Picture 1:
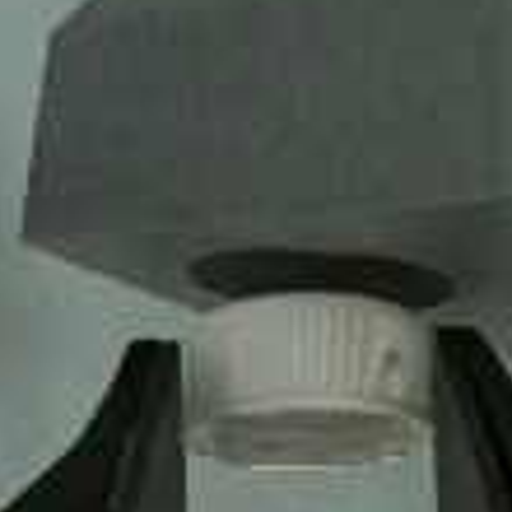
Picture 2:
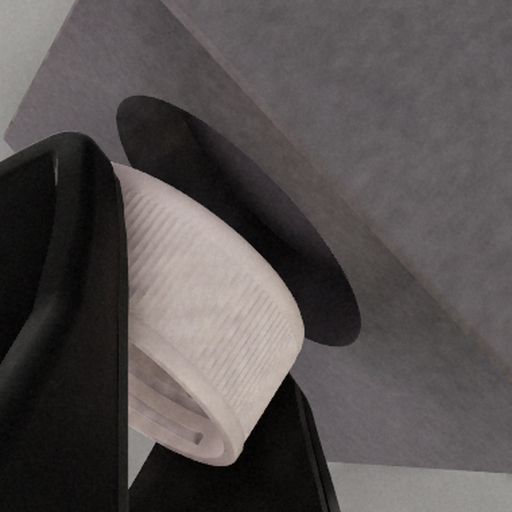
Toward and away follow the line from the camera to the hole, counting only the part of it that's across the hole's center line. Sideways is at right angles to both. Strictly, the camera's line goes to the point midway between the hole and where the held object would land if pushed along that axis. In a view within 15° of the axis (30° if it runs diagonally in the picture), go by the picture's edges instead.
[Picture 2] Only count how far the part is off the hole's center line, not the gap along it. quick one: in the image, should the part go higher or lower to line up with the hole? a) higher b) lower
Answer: b
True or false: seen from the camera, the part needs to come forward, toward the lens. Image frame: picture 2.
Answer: False
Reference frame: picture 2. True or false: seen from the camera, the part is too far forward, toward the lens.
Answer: True
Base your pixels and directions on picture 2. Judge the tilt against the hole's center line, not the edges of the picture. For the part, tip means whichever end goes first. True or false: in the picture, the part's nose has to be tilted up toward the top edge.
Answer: False
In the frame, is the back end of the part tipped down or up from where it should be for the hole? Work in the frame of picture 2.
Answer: down
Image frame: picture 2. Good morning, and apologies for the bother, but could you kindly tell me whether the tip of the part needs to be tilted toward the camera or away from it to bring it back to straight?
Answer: Toward
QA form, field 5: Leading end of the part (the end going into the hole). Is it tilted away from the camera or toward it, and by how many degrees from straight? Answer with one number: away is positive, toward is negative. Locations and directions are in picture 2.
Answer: 3.4°
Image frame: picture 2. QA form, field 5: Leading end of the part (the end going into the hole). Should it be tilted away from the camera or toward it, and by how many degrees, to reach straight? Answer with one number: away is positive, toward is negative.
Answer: -3.4°
